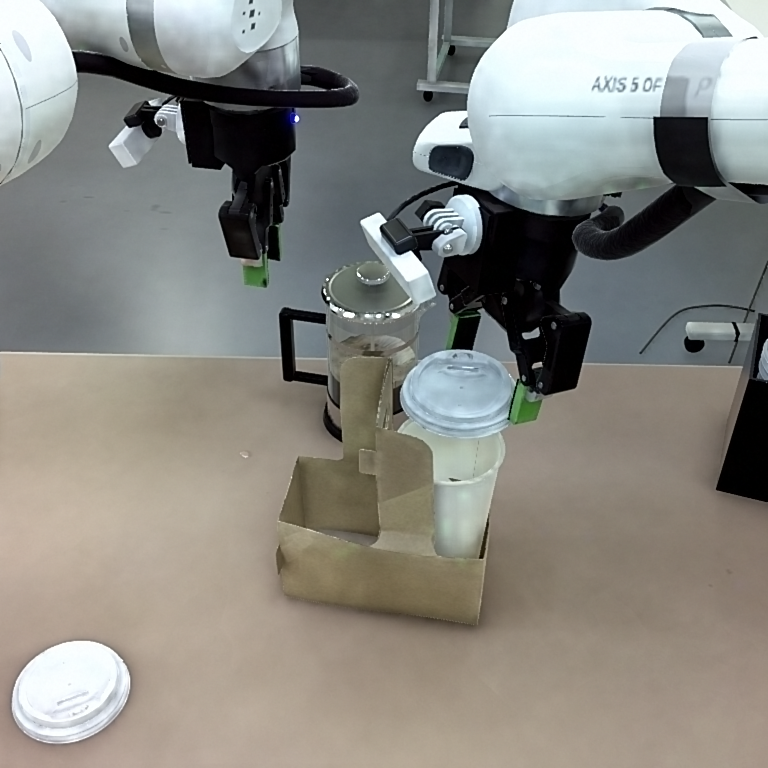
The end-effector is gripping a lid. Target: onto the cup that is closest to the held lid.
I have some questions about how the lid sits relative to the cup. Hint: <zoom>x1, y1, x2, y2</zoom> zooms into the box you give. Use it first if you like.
<zoom>350, 320, 550, 520</zoom>
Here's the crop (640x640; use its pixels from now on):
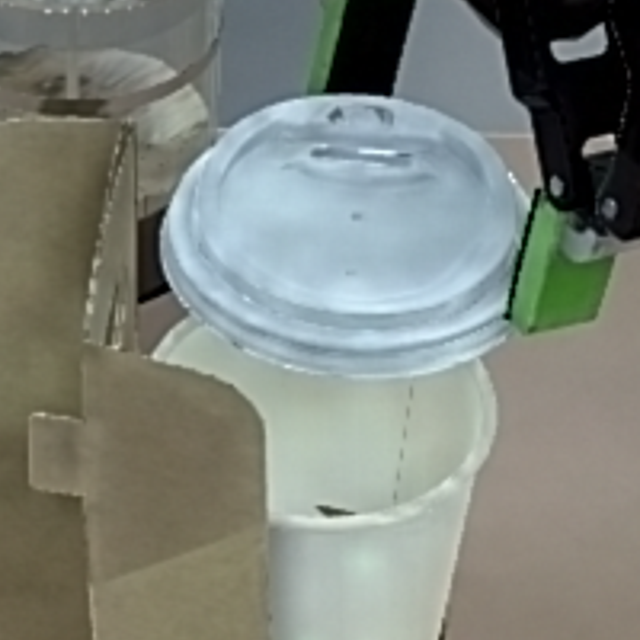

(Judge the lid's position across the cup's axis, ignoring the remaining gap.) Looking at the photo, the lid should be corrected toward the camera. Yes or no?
Yes

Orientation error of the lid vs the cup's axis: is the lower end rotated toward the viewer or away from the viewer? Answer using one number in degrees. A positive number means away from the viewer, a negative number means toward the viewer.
0.4
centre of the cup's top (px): x=316, y=396
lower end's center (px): x=352, y=249
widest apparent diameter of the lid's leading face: 386 px
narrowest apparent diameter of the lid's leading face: 248 px
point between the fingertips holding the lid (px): x=435, y=246
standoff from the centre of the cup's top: 44.4 mm
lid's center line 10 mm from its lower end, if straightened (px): x=355, y=217
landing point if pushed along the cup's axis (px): x=342, y=386
